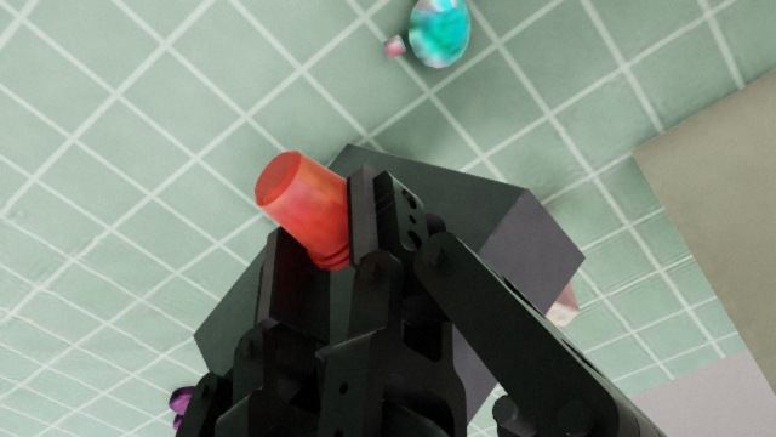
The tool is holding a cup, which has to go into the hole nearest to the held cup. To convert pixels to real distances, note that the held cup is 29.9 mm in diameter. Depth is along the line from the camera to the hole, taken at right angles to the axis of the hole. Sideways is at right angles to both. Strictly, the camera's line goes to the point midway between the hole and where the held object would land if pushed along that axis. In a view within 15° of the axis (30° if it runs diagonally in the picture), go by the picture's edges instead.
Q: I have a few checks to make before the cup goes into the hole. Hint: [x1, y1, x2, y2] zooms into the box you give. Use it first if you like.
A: [260, 110, 530, 380]
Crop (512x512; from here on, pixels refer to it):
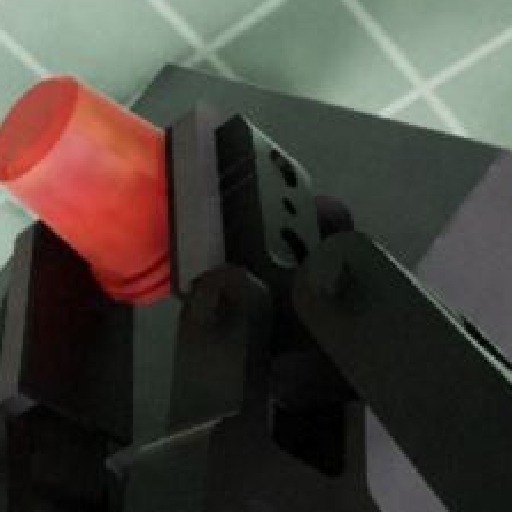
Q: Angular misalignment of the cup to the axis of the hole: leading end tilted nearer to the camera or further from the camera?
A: Further
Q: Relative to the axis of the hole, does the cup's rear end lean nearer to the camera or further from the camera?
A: Nearer
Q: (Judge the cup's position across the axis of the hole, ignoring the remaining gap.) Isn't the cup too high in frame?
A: No
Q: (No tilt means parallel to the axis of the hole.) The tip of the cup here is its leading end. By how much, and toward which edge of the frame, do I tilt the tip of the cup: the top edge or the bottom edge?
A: 3.5° toward the bottom edge
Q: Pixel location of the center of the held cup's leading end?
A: [167, 225]
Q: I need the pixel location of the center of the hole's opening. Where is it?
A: [284, 264]
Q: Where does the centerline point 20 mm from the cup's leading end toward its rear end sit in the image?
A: [81, 162]
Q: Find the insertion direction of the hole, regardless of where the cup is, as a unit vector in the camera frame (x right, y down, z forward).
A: [0.64, 0.58, 0.51]
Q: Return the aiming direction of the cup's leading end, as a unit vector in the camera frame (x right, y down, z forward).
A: [0.64, 0.51, 0.57]
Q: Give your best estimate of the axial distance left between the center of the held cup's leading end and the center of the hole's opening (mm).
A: 25
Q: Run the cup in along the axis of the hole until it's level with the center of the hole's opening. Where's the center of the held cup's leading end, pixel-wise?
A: [259, 304]
